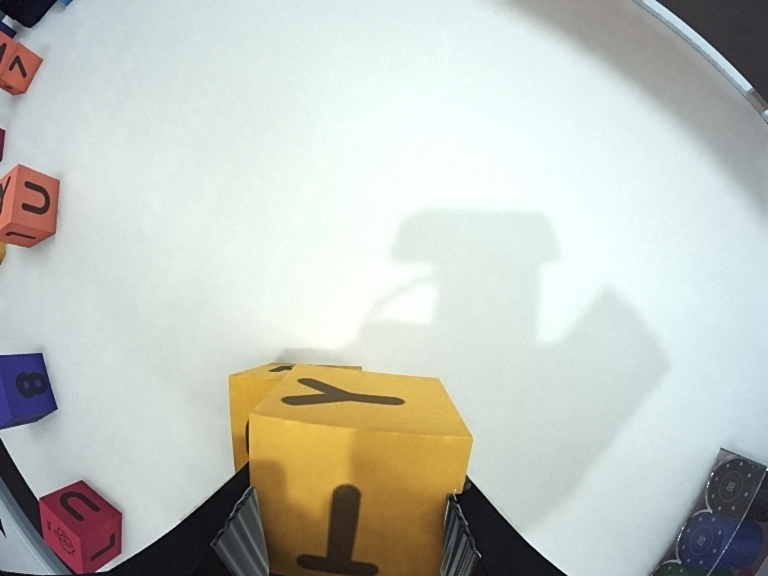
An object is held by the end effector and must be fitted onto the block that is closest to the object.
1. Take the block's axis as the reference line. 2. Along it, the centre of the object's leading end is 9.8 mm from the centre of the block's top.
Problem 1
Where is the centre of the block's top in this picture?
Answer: (284, 438)
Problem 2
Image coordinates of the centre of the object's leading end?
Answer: (361, 436)
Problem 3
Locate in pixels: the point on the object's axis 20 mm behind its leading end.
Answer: (358, 462)
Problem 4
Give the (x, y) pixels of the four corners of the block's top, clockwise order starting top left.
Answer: (227, 374), (343, 382), (345, 498), (235, 483)
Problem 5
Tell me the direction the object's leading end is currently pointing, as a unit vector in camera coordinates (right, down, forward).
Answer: [-0.01, -0.03, 1.00]
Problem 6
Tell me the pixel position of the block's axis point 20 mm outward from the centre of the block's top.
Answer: (265, 455)
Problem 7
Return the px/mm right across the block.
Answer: 2.3
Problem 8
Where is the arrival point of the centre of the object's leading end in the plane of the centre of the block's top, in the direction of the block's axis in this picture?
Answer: (365, 428)
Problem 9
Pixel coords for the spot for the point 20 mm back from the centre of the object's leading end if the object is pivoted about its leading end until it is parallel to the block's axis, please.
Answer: (351, 456)
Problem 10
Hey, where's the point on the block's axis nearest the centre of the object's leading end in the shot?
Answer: (275, 446)
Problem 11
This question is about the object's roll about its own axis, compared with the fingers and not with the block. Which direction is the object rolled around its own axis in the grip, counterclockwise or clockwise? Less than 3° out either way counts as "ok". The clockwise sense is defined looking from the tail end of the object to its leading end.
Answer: clockwise
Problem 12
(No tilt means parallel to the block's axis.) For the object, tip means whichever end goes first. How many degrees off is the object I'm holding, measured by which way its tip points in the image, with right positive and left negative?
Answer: -5.5°
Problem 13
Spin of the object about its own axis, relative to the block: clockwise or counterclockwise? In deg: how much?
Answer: 6.0° clockwise
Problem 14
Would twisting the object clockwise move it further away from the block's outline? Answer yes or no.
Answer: Yes
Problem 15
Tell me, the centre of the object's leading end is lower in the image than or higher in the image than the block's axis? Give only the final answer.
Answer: higher
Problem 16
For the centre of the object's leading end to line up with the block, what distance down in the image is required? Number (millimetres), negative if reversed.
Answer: +6.8
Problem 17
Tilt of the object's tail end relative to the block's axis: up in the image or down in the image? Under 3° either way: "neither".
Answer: down
